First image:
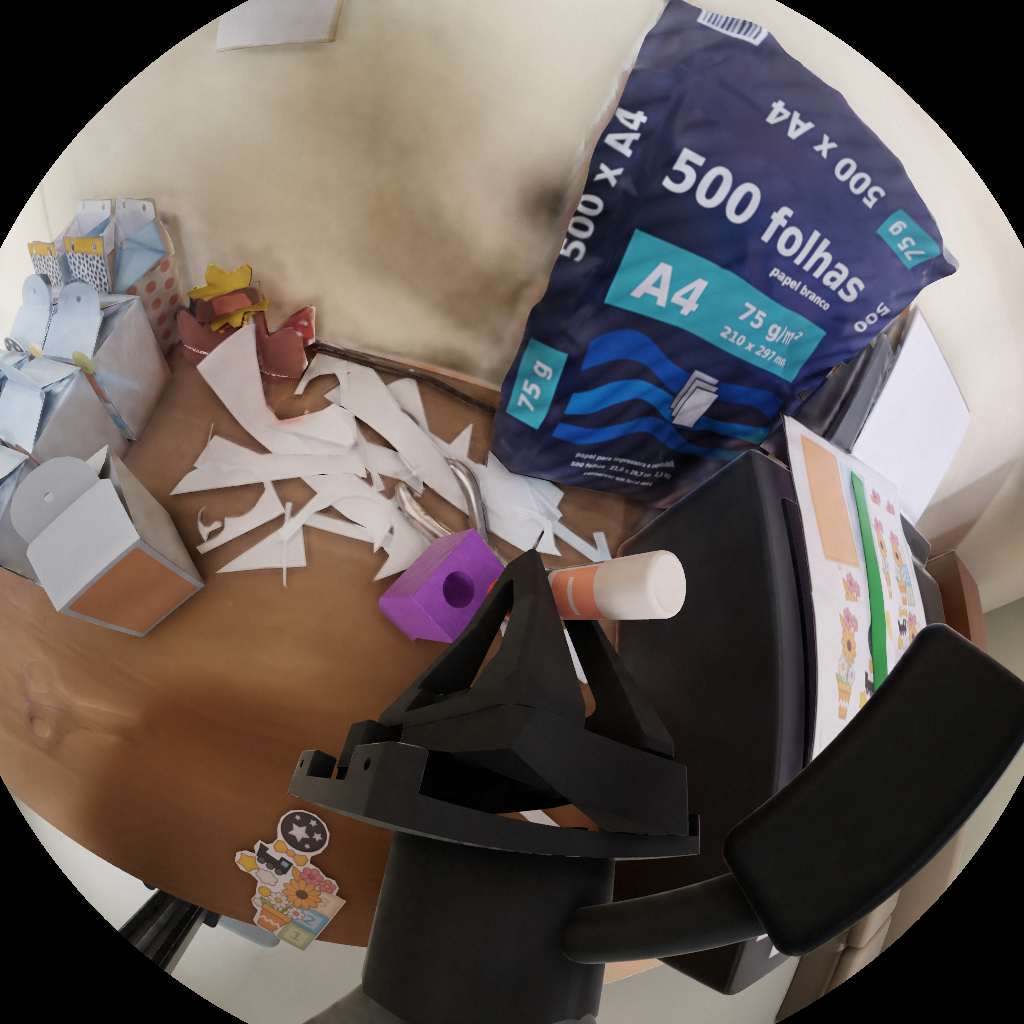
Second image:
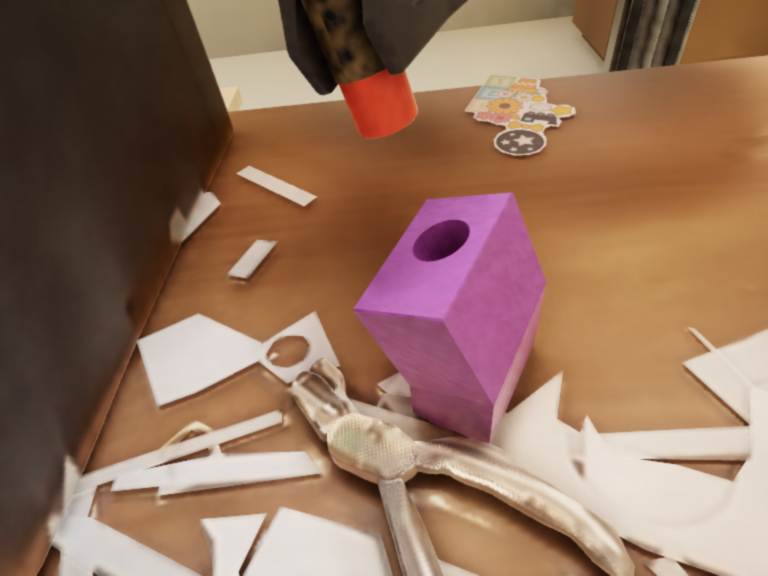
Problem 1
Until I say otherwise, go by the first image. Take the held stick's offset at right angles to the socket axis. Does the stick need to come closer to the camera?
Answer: No.

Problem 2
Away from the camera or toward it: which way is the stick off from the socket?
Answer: toward

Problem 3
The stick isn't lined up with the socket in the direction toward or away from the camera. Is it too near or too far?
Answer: Too near

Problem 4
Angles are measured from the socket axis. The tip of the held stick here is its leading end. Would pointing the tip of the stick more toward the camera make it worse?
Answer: No

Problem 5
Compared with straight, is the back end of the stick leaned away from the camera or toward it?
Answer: Toward the camera

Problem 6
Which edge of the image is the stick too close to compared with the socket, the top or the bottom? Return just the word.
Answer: bottom

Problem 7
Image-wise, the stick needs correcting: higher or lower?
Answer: Higher

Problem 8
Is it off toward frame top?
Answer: No
